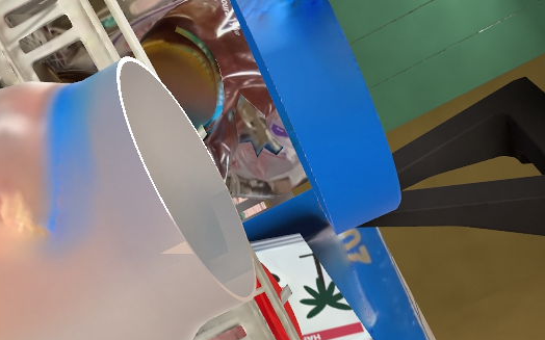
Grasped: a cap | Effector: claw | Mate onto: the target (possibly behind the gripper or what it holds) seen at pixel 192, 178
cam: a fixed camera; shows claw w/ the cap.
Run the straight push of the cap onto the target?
Not yet. Swing the cap's tail end 3° toward the top of the picture and 7° toward the viewer, pivoting on its leading end. Move the cap 8 mm toward the bottom of the picture and 4 mm toward the viewer. Then guide it straight on.
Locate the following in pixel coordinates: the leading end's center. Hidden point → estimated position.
(276, 100)
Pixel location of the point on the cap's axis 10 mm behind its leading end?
(310, 84)
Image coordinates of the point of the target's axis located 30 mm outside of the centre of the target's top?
(292, 126)
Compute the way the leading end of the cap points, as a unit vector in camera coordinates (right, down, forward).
[-0.91, 0.41, 0.06]
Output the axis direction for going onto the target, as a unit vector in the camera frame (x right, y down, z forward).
[-0.88, 0.44, 0.19]
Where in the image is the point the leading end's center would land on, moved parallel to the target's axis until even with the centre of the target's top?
(181, 150)
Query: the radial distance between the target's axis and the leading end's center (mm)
9 mm
